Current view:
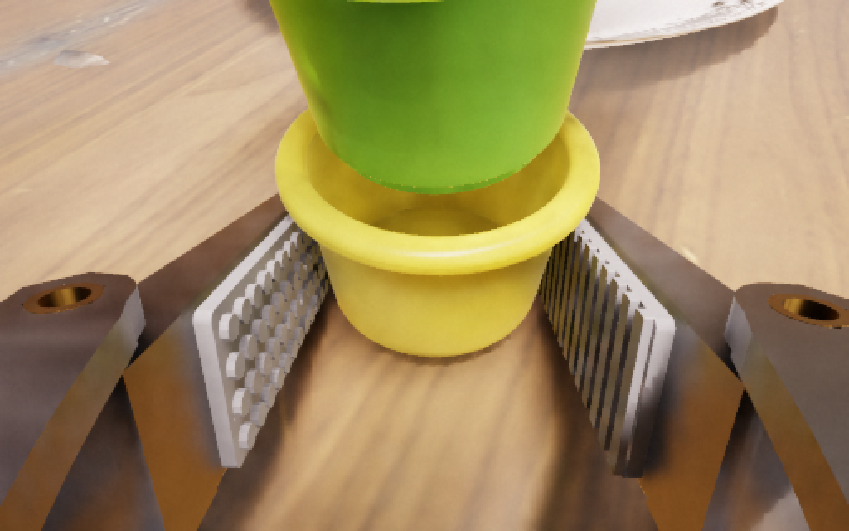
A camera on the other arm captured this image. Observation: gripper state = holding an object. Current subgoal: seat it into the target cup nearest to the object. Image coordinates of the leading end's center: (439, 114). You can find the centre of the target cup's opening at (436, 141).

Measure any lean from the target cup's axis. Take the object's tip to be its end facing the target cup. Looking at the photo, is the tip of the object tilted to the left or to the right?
To the right.

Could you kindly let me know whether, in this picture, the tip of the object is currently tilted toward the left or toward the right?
The tip is tilted toward the right.

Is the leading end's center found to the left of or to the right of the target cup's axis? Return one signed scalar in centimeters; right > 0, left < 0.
0.0

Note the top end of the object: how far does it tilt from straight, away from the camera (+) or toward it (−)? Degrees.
-8°

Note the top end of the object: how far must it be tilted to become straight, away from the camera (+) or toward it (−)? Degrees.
8°

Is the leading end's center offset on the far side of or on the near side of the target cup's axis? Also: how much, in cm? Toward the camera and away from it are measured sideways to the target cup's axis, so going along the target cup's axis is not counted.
far side, 0.1 cm

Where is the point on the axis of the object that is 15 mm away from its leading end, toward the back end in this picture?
(435, 26)

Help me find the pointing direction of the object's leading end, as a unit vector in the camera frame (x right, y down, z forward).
[0.06, 0.58, 0.81]

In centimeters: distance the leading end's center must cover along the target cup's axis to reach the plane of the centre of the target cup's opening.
0.5 cm

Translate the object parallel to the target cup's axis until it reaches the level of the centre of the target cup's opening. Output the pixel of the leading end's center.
(439, 139)
